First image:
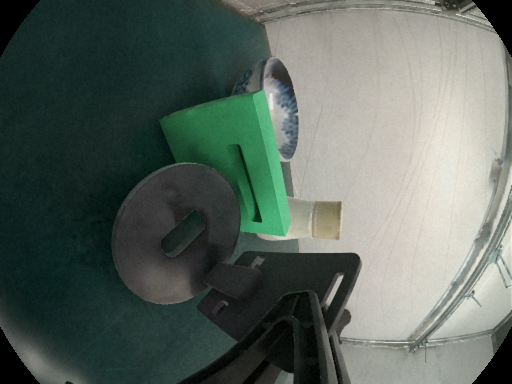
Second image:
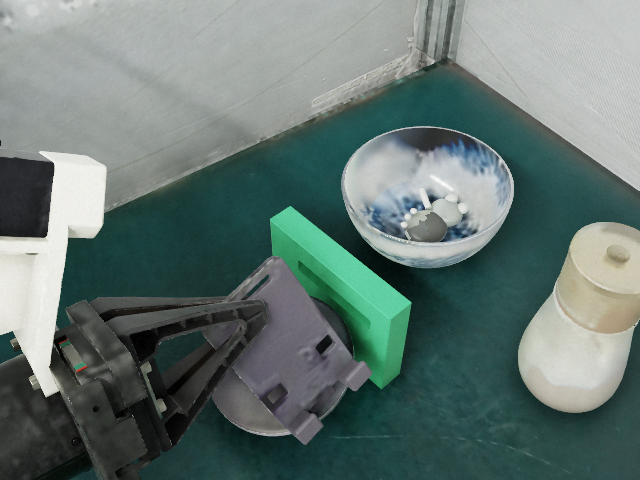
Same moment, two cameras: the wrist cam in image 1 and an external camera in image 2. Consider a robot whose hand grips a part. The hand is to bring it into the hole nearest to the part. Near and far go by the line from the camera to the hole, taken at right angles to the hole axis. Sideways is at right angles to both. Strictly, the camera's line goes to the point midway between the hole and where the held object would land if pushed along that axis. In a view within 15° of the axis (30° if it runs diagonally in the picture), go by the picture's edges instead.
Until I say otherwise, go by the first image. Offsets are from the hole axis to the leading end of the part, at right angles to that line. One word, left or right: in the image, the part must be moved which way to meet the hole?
right

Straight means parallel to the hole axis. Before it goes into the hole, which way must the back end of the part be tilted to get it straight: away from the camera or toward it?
The back end must be tilted 11° toward the camera.

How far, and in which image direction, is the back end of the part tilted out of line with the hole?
9° to the left

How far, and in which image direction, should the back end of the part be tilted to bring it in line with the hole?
9° to the right

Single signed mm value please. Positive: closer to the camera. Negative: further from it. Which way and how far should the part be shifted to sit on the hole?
8.1
